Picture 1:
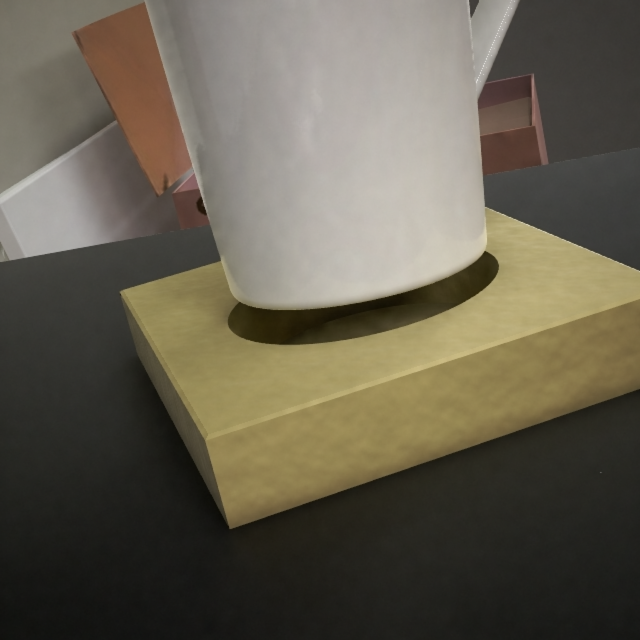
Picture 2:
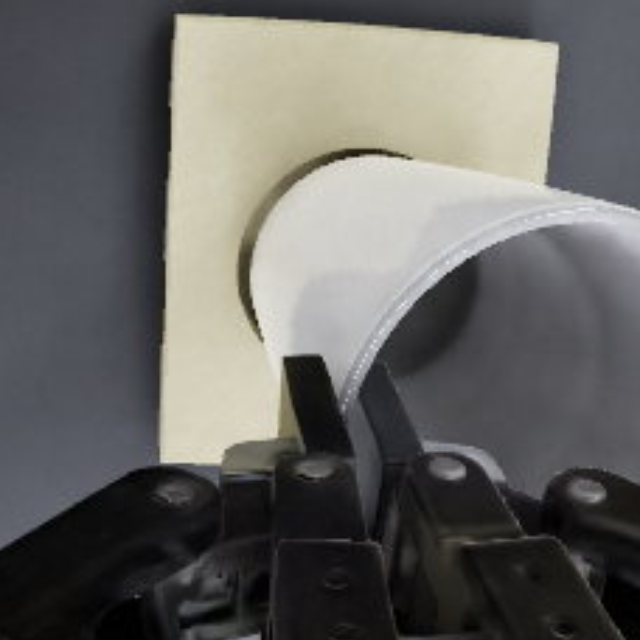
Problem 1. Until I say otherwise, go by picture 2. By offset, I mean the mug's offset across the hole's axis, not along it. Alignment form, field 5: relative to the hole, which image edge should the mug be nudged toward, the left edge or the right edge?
Left edge
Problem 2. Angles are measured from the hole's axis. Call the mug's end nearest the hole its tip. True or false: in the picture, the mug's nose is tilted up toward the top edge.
False
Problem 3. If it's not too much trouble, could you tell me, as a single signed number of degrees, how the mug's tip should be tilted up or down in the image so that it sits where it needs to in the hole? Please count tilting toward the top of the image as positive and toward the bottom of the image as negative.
+2°
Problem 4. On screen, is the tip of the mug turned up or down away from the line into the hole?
down
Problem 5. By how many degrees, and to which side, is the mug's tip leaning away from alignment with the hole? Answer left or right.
2 degrees, left
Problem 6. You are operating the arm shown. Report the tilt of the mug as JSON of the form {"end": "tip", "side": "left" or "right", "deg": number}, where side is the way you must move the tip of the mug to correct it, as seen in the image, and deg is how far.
{"end": "tip", "side": "right", "deg": 2}
